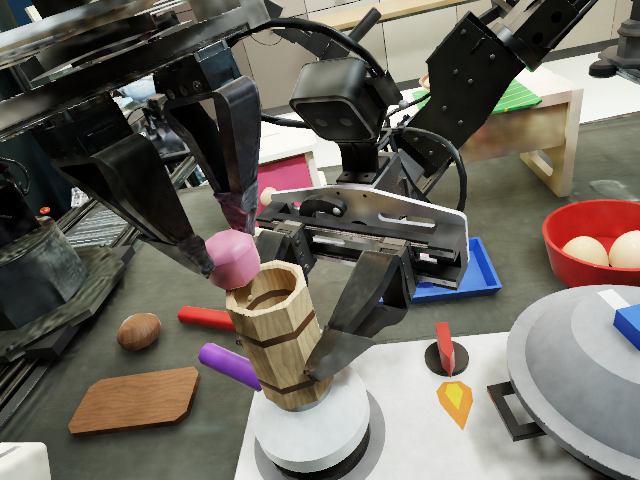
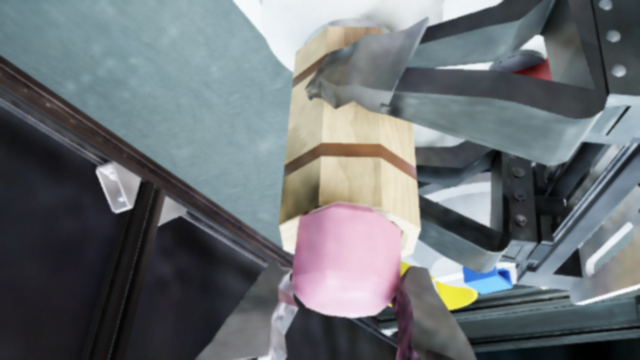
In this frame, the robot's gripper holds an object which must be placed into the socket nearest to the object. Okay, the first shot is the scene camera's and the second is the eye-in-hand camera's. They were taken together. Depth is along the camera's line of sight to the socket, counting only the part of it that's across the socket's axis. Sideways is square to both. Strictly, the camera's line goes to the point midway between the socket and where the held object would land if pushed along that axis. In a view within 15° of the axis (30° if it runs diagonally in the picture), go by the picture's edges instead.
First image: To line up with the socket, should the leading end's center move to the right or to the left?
right
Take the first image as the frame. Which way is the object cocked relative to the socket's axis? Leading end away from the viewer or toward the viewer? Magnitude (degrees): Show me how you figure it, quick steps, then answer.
Leading end at [238, 276]
20 mm back along its center line: [226, 248]
If it were straight, that would be at [226, 246]
The difference has a component of 1.3 px toward the viewer
At about 0.94 px/mm, that's 1.3 / 0.94 = 1.4 mm
Its rear end leans asin(1.4 / 20) = 4° that way, so its leading end points away from the viewer
So: 4° away
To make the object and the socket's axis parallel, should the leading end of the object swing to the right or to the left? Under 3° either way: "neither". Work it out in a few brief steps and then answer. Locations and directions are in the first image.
Leading end at [238, 276]
20 mm back along its center line: [226, 248]
If it were straight, that would be at [226, 246]
The difference has a component of 0.9 px to the left
At about 1.98 px/mm, that's 0.9 / 1.98 = 0.5 mm
Its rear end leans asin(0.5 / 20) = 1° that way, so its leading end points to the right
So: neither
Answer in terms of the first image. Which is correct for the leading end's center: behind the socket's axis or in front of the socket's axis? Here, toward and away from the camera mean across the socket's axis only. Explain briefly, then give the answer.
The first image: leading end at [238, 276], socket at [265, 286]
The second image: leading end at [349, 217], socket at [348, 240]
Let g be the gap along the axis, d the offset away from the first image's camera, and s the offset to the right in the first image
s ≈ -11.0 mm
In the first image it looks 10.1 mm out along the axis: 0.81 g + 0.58 d + 0.02 s = 10.1
In the second image it looks -6.3 mm out along the axis: 0.9 g - 0.35 d + 0.26 s = -6.3
Solving: g = 2.0 mm, d = 15.0 mm
So: behind
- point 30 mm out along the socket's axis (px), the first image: [247, 239]
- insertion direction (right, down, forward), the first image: [0.21, 0.82, 0.53]
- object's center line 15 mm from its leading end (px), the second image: [345, 269]
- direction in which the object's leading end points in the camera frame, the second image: [0.10, -0.86, 0.50]
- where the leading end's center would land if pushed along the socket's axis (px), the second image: [349, 211]
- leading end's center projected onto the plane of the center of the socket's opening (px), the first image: [239, 279]
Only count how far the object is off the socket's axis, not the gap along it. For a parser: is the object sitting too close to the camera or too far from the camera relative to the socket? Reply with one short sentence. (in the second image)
It is too close to the camera.
